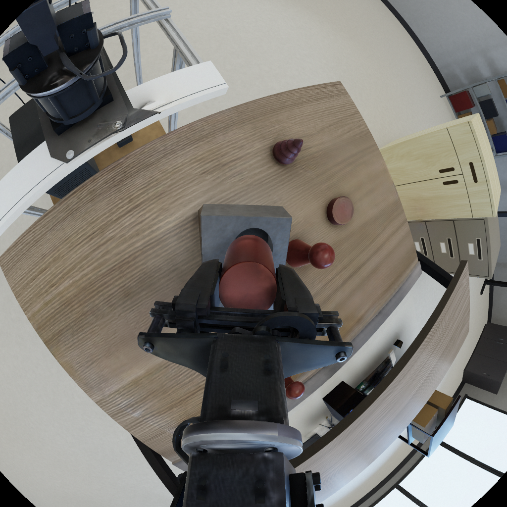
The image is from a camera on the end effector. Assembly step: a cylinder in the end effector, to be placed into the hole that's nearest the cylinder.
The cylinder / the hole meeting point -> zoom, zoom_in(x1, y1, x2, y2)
zoom_in(170, 180, 290, 300)
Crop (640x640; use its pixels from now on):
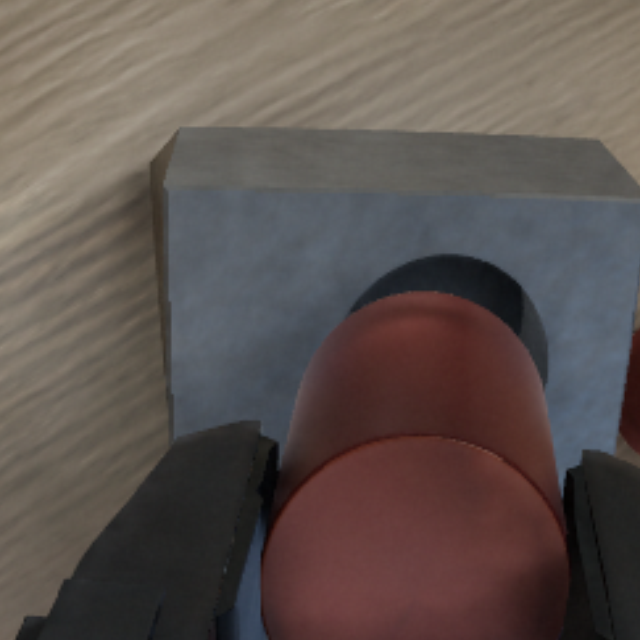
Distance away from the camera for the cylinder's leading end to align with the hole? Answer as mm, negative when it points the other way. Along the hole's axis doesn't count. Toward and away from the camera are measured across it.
8.2
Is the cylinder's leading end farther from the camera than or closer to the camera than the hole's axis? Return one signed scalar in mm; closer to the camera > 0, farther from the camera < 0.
8.2
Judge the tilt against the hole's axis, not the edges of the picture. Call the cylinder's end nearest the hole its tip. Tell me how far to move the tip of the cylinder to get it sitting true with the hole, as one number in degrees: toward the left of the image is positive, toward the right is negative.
6°
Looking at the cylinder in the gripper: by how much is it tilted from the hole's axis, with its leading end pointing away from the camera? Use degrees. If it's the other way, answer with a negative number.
2
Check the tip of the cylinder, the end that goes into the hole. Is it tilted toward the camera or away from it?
Away from it
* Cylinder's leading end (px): (420, 427)
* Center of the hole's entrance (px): (439, 376)
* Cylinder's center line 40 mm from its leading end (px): (420, 595)
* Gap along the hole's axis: 29.8 mm
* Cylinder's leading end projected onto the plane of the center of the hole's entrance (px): (400, 339)
